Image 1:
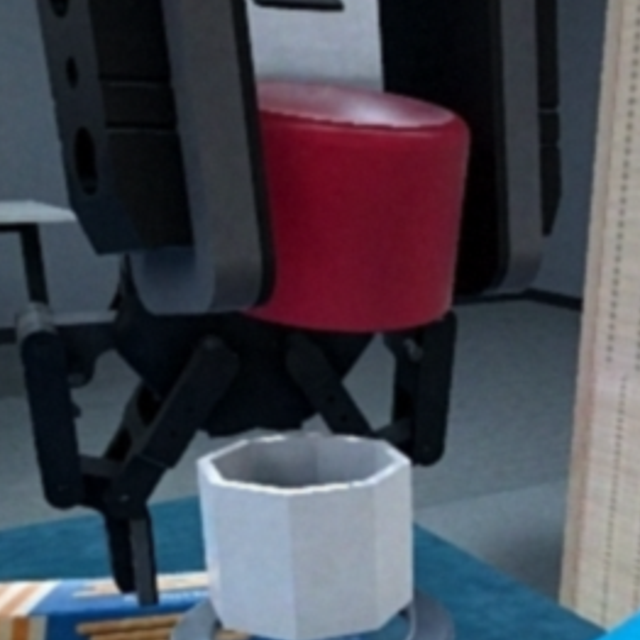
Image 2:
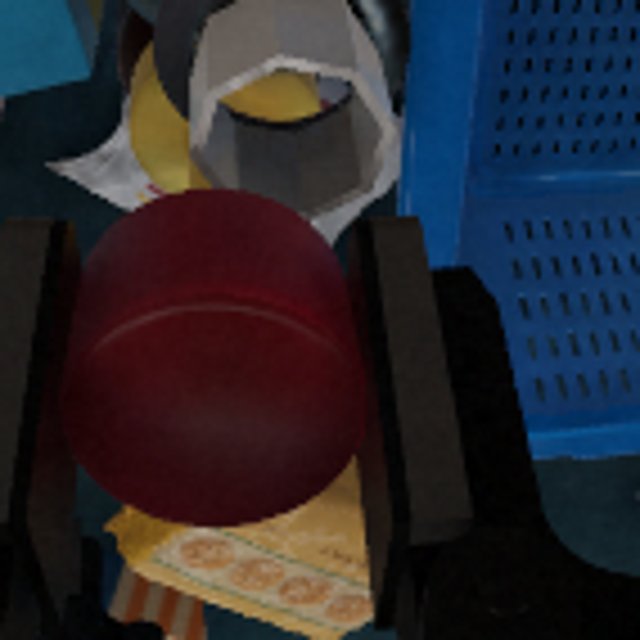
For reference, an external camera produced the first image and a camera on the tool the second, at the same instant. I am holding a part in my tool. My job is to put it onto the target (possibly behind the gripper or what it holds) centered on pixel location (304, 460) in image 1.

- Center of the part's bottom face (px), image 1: [328, 288]
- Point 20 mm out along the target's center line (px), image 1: [294, 281]
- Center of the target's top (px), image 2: [292, 143]
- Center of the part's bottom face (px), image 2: [213, 307]
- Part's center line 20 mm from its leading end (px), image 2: [214, 418]
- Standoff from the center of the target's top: 17.5 mm
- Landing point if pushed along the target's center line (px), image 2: [211, 209]
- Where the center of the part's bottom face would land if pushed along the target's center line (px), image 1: [334, 430]
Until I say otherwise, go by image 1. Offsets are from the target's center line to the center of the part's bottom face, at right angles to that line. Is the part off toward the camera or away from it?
away
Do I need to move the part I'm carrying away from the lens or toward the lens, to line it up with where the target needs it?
I need to move it toward the lens.
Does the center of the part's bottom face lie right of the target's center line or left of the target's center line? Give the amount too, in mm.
Right, 3.8 mm
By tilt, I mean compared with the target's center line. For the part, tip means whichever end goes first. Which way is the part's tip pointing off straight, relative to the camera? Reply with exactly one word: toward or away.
away
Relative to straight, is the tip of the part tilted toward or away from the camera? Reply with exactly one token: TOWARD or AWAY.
AWAY
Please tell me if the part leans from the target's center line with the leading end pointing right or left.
Left
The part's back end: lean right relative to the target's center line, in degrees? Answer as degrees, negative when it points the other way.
5
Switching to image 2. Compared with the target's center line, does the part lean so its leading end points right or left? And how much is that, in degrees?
0 degrees
